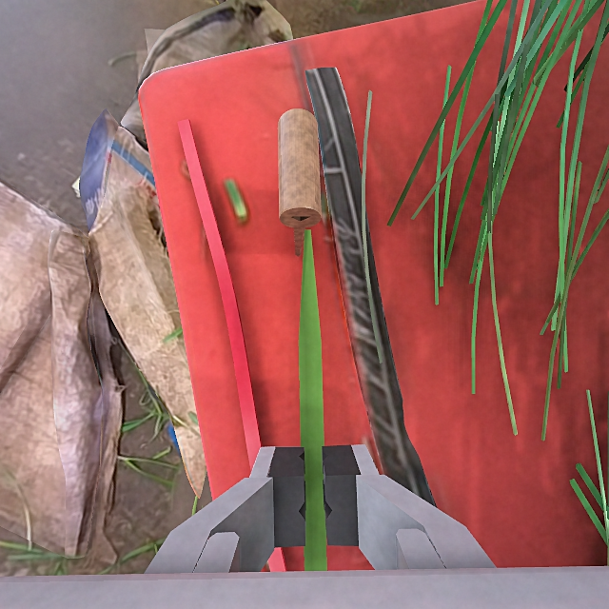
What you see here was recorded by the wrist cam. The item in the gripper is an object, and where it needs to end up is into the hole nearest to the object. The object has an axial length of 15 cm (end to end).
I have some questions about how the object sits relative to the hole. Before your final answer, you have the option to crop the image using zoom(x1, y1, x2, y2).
zoom(240, 170, 380, 310)
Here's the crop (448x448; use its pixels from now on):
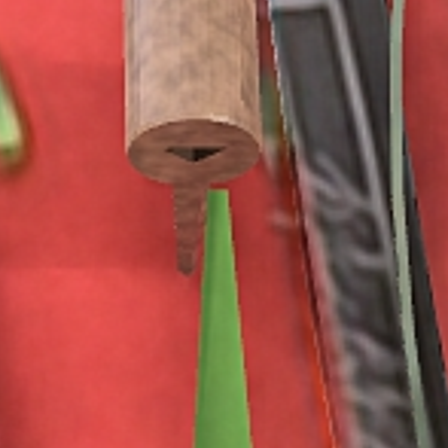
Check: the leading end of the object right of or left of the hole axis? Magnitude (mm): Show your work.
Leading end at (217, 190), hole at (194, 155)
Gap along the axis ≈ 6.2 mm
Pushed straight in, it lands at (215, 136)
Its miss has a component of 21.8 px right
Scale that way ≈ 9.11 px/mm
Offset = 21.8 / 9.11 = 2.4 mm
Final answer: Right, 2.4 mm
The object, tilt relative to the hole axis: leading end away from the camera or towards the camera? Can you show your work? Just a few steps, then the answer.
If it were straight, the object would be seen about 65° from end-on
It's seen about 70° from end-on
Its tail end leans 70 - 65 = 5° away from the camera, so its leading end points towards the camera
Final answer: Towards
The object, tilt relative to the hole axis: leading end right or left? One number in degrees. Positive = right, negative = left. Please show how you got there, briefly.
Leading end at (217, 190)
20 mm back along its center line: (222, 378)
If it were straight, that would be at (223, 376)
The difference has a component of 0.9 px left
At about 9.64 px/mm, that's 0.9 / 9.64 = 0.1 mm
Its tail end leans asin(0.1 / 20) = 0° that way
Final answer: 0
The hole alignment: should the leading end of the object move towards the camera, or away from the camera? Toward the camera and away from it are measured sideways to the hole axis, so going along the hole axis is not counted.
Away
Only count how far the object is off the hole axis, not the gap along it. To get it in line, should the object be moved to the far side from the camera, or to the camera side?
To the far side from the camera, 4.0 mm.
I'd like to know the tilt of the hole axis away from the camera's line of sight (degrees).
62 degrees
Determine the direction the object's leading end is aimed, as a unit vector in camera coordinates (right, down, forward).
[-0.03, -1.00, 0.04]
